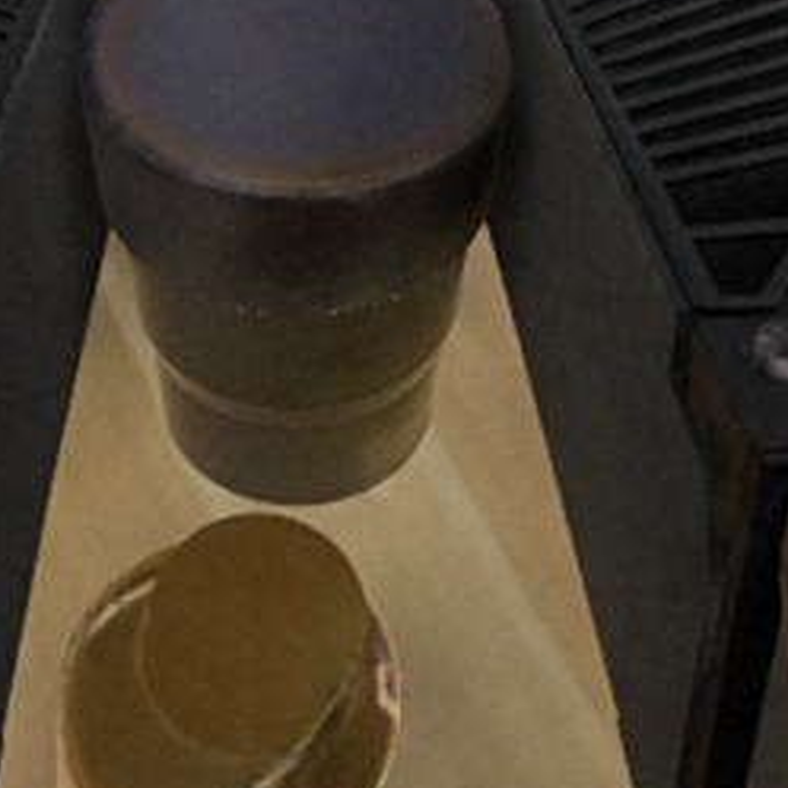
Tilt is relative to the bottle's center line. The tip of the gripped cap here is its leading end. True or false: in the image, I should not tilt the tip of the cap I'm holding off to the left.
False
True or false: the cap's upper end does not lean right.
true
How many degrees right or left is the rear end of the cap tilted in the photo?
10° left.
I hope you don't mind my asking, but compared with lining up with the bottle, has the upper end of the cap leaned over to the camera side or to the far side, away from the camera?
Far side
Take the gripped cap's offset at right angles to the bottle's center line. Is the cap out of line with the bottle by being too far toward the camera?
No
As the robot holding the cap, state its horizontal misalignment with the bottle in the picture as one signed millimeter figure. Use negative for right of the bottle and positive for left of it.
+3.0 mm
